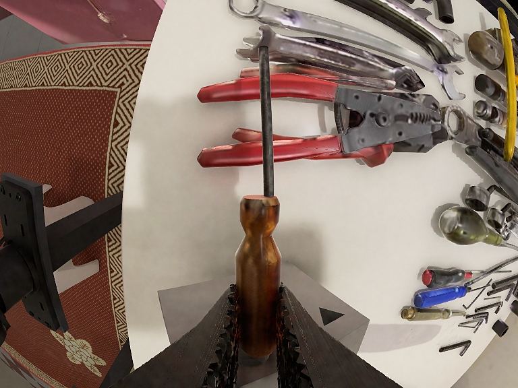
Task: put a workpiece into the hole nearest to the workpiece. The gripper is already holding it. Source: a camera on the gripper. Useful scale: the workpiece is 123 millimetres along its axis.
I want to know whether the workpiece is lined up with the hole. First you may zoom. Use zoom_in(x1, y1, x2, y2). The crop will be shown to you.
zoom_in(160, 158, 390, 388)
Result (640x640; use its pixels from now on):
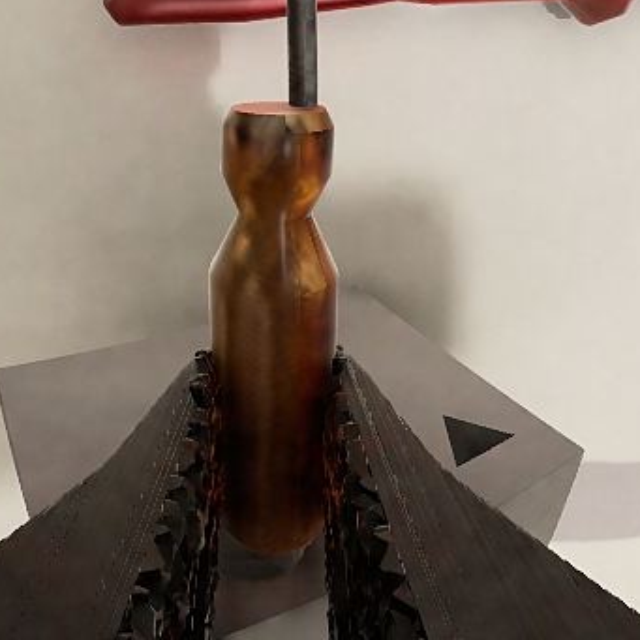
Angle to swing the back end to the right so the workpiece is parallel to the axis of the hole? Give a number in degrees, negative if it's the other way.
0
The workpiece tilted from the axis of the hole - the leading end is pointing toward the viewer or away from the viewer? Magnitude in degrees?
toward, 6°
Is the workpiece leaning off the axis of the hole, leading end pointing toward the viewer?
yes
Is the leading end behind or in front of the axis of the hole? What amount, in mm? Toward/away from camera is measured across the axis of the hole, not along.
in front, 0.3 mm
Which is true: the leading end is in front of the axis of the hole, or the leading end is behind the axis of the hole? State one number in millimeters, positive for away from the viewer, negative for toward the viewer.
-0.3
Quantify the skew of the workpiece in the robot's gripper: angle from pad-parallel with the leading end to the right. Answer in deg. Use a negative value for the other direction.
0
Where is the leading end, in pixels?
(272, 524)
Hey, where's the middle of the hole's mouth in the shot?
(248, 536)
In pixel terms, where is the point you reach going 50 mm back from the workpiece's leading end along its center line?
(275, 237)
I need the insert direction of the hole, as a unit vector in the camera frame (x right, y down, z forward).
[-0.01, 0.97, 0.23]
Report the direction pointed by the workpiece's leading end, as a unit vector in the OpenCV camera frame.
[-0.01, 0.99, 0.12]
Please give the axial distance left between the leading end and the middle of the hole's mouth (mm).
3.7 mm
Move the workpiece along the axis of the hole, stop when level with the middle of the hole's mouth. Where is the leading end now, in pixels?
(272, 538)
